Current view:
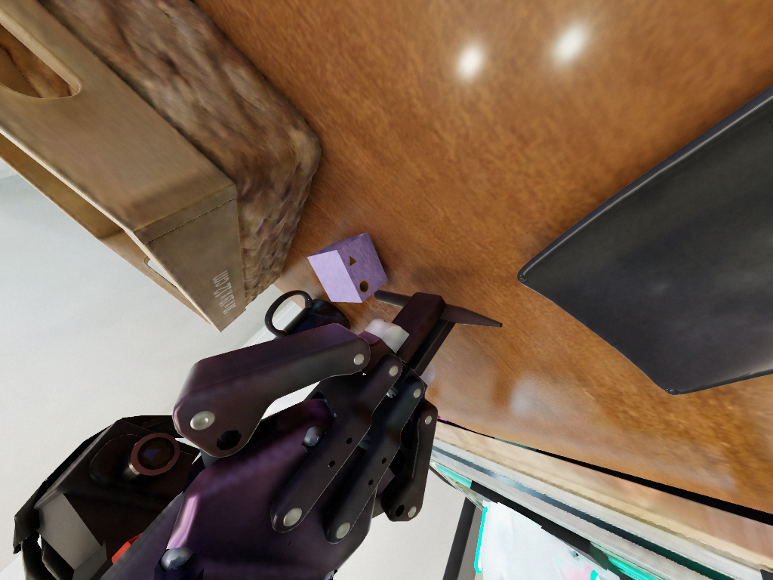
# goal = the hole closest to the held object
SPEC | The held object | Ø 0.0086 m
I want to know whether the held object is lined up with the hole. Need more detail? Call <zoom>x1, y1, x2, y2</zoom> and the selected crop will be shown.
<zoom>340, 250, 440, 350</zoom>
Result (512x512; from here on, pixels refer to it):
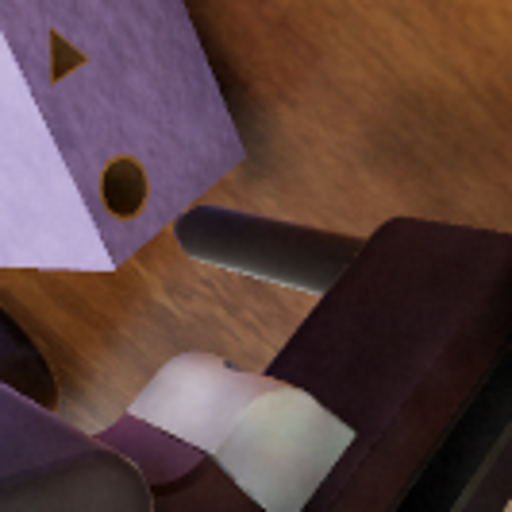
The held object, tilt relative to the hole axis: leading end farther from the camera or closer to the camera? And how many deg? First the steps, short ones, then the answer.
If it were straight, the held object would be seen about 44° from end-on
It's seen about 32° from end-on
Its tail end leans 44 - 32 = 12° closer to the camera, so its leading end points farther from the camera
=> 12° farther
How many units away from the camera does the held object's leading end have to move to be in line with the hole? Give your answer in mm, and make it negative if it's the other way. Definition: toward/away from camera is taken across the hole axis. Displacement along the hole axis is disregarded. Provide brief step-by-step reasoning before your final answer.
Leading end at [187, 228], hole at [124, 187]
Gap along the axis ≈ 16.9 mm
Pushed straight in, it lands at [117, 229]
Its miss has a component of 8.4 px closer to the camera
Scale that way ≈ 4.56 px/mm
Offset = 8.4 / 4.56 = 1.8 mm
=> +1.8
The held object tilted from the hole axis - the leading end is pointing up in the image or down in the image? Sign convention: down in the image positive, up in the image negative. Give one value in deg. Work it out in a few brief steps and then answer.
Leading end at [187, 228]
30 mm back along its center line: [302, 257]
If it were straight, that would be at [338, 228]
The difference has a component of 27.3 px down in the image
At about 7.39 px/mm, that's 27.3 / 7.39 = 3.7 mm
Its tail end leans asin(3.7 / 30) = 7° that way, so its leading end points up in the image
=> -7
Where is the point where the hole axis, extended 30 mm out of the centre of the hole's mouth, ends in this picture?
[256, 182]
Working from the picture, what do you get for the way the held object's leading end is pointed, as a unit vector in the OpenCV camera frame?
[-0.55, -0.11, 0.83]
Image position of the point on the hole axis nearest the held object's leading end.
[194, 184]
